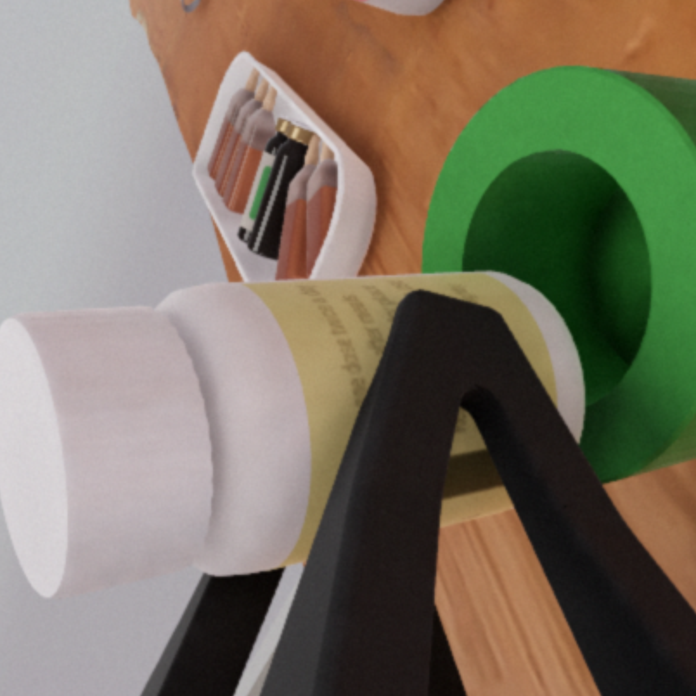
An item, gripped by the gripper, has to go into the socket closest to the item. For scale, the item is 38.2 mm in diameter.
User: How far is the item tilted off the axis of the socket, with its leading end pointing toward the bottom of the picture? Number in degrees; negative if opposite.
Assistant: +1

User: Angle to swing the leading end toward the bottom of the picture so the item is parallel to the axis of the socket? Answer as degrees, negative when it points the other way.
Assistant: -1

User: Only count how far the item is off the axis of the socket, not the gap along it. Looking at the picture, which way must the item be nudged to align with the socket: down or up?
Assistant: Up

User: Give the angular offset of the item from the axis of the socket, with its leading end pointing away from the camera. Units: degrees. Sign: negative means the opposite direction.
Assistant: -1

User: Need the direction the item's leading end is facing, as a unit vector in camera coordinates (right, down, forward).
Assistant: [0.81, -0.11, 0.58]

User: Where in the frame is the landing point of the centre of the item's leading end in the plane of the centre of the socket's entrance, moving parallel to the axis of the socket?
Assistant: (514, 386)

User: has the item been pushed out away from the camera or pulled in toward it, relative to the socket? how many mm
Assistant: pushed out away from the camera, 9.9 mm

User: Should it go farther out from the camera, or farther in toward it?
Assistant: Farther in toward the camera, 9.9 mm.

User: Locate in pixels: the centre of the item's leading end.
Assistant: (507, 387)

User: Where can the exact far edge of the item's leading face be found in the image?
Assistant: (439, 392)
